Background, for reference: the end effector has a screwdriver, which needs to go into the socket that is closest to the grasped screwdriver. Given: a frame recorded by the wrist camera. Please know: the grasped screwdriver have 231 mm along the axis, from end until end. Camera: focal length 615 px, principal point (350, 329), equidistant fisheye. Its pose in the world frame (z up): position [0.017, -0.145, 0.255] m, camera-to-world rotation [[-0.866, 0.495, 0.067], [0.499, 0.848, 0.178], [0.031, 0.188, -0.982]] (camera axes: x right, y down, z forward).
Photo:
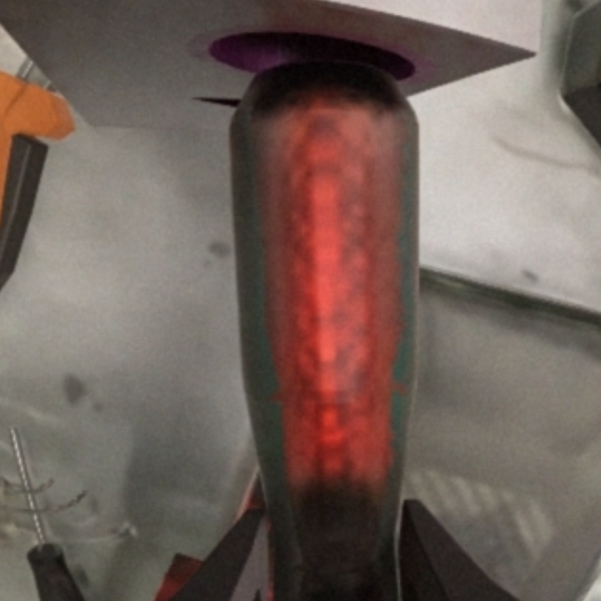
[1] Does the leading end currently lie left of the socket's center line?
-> No
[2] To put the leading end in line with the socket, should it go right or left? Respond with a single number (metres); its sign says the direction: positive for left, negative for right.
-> 0.0016
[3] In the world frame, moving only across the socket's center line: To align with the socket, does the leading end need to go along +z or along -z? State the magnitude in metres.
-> 0.0004 m -z
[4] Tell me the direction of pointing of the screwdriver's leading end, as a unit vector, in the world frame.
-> [-0.45, -0.89, -0.05]
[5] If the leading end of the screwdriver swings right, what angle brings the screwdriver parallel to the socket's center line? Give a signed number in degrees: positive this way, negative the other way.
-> 9
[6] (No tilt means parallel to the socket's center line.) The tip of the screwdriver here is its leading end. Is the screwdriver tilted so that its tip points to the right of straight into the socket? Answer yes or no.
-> no
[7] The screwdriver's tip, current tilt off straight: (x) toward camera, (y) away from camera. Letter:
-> y
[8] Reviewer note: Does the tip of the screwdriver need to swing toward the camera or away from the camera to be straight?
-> The tip needs to swing 4° toward the camera.
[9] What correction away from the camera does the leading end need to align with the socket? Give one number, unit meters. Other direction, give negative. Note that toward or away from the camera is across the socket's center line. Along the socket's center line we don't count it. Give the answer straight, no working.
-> 0.0005
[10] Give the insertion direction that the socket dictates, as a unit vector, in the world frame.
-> [-0.59, -0.81, 0.00]
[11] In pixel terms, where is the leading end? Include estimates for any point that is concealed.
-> (320, 73)
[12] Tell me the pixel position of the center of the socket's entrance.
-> (311, 61)
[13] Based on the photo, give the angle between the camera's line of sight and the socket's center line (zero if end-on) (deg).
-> 76
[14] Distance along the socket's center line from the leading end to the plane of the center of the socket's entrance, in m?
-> 0.0020 m
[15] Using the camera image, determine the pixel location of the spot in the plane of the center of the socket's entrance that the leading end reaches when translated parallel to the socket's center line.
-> (321, 61)
